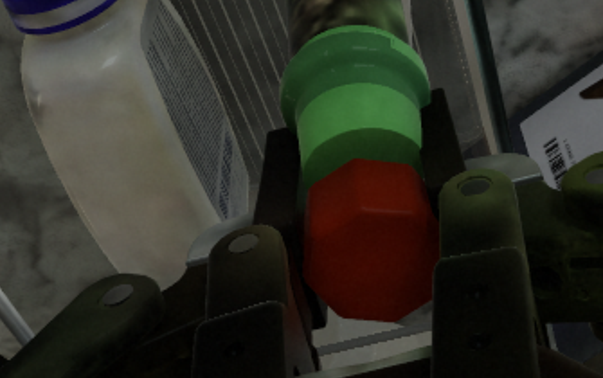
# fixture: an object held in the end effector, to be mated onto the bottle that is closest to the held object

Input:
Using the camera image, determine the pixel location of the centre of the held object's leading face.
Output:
[371, 217]
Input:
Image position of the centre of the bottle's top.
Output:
[365, 172]
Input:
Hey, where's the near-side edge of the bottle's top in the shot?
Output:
[359, 128]
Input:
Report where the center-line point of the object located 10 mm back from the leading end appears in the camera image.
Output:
[375, 255]
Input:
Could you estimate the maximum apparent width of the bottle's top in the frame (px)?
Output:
125 px
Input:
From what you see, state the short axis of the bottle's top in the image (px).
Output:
85 px
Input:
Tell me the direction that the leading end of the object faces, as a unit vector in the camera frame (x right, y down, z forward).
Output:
[-0.08, -0.35, 0.93]
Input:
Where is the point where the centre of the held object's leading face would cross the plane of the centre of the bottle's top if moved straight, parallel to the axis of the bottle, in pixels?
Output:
[368, 188]
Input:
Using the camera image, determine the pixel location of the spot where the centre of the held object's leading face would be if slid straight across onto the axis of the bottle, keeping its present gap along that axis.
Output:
[368, 201]
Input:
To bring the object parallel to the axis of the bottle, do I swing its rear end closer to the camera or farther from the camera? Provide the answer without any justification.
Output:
Farther
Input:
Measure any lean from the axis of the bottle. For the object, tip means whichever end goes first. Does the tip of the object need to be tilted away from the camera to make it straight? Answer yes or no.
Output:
no
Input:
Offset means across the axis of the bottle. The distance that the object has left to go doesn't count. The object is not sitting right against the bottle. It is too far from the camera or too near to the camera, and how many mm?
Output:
Too far from the camera, by 4 mm.
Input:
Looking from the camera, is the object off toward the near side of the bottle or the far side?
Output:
Far side
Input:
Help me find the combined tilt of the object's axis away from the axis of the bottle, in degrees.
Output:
14.7°
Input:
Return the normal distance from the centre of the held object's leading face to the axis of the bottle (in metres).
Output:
0.004 m
